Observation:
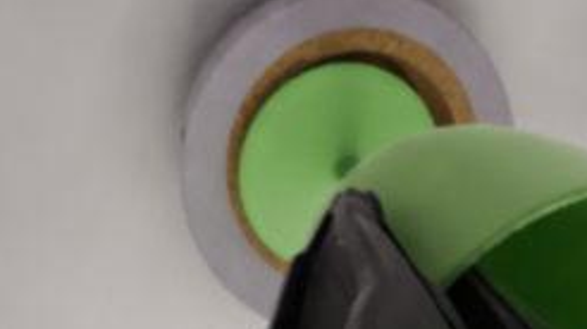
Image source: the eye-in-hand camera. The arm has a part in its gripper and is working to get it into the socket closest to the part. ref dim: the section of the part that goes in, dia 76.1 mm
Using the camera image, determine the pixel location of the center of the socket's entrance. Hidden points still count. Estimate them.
[359, 157]

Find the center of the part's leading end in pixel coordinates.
[343, 165]

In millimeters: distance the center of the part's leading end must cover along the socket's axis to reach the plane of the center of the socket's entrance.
Hard to tell at this size: about 0 to 25 mm. A closer look would settle it.

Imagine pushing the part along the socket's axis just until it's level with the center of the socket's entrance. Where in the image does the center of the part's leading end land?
[341, 163]

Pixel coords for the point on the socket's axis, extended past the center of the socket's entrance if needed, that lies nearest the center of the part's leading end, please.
[361, 160]

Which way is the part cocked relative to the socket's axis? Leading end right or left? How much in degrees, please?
1 degree left

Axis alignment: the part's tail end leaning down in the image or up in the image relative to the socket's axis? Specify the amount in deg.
0 degrees
